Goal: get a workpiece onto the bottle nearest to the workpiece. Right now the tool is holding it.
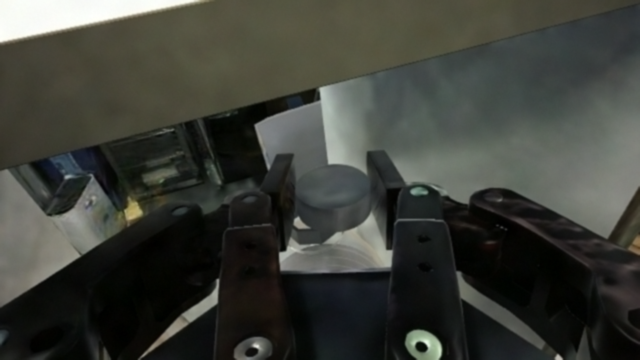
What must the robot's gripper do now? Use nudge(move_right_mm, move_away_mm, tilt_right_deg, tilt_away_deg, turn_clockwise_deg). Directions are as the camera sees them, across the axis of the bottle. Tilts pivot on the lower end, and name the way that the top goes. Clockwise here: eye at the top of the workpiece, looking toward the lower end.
nudge(-9.4, 3.9, -2, -6, 0)
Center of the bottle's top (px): (310, 210)
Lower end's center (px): (334, 207)
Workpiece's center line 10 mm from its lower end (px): (332, 186)
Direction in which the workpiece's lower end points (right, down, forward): [0.09, 0.82, 0.57]
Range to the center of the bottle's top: 15.1 cm
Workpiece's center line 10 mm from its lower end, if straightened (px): (332, 188)
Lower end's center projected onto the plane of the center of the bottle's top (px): (335, 214)
